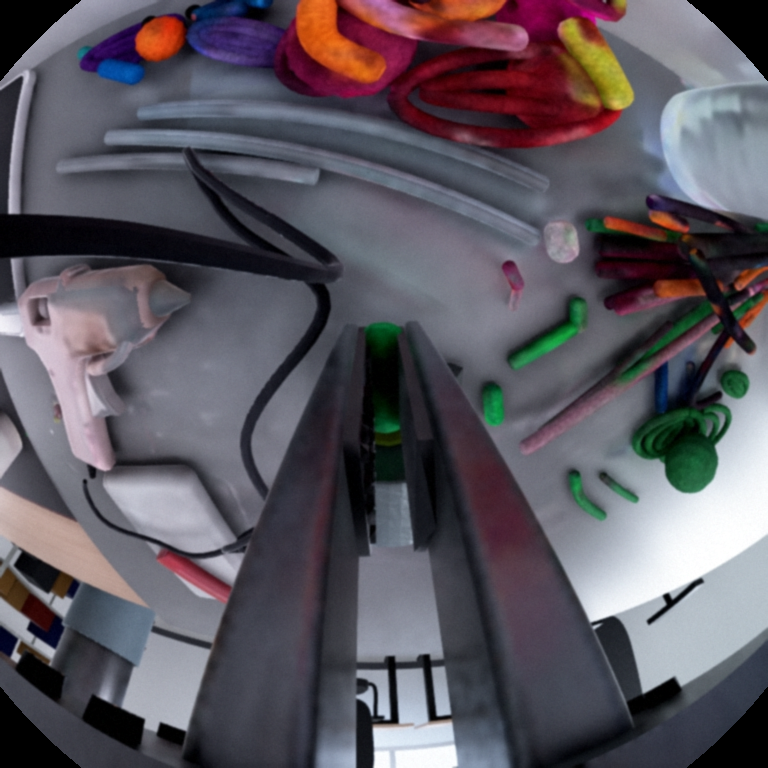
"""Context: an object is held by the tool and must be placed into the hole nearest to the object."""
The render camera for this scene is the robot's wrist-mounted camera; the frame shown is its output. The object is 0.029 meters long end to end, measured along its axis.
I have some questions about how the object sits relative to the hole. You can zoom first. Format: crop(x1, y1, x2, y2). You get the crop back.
crop(280, 300, 510, 530)
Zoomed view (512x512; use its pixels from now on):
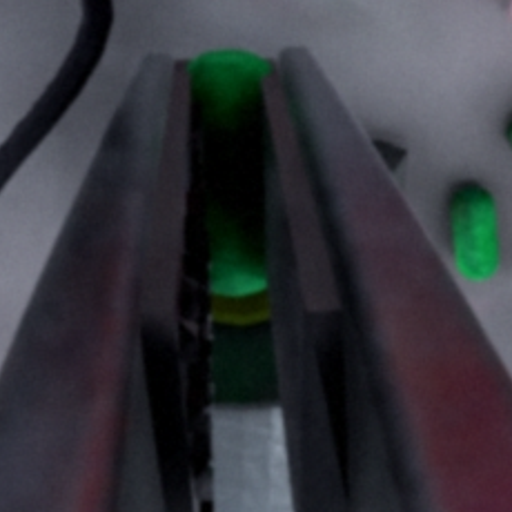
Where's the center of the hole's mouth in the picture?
[237, 279]
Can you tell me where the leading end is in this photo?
[235, 283]
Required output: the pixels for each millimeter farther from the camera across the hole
4.1
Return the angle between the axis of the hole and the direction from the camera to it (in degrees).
54.6 degrees
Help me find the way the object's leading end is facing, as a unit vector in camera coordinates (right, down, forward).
[0.04, 0.91, 0.41]
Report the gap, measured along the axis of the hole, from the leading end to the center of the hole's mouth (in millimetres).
6.7 mm
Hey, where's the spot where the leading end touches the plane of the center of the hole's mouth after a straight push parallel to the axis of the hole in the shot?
[236, 325]
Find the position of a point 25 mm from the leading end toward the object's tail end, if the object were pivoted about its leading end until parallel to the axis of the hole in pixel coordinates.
[233, 93]
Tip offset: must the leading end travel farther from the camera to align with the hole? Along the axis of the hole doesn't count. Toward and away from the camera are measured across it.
Yes
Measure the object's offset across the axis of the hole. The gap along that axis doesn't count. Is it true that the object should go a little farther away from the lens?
Yes
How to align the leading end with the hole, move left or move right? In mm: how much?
Right, 0.3 mm
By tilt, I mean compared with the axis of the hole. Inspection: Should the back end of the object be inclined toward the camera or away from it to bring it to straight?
The back end should be inclined 4.4° toward the camera.
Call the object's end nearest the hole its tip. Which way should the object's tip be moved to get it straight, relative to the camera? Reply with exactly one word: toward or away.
away
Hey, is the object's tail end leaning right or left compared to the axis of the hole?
Left
